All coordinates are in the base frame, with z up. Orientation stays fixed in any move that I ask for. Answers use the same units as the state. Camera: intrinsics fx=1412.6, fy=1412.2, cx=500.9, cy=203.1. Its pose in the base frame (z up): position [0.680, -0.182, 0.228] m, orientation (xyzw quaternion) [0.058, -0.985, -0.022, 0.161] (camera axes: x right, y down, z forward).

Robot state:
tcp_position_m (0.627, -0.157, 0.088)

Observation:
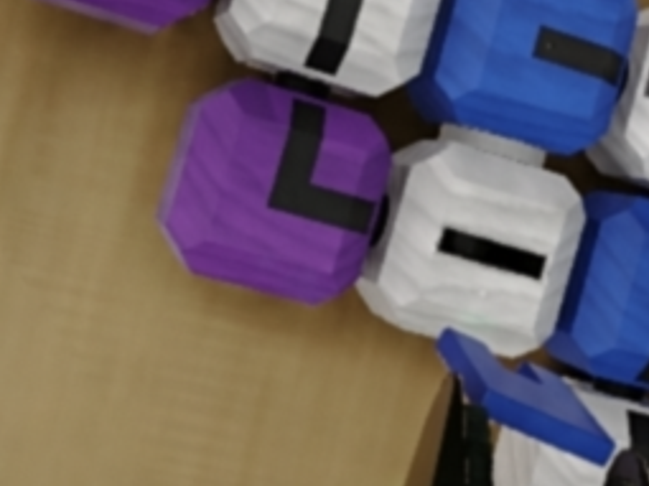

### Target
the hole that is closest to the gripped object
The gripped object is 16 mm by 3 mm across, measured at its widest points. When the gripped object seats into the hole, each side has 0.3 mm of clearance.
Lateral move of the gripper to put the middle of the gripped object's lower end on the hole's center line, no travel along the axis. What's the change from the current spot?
(-0.013, -0.009, 0.000)
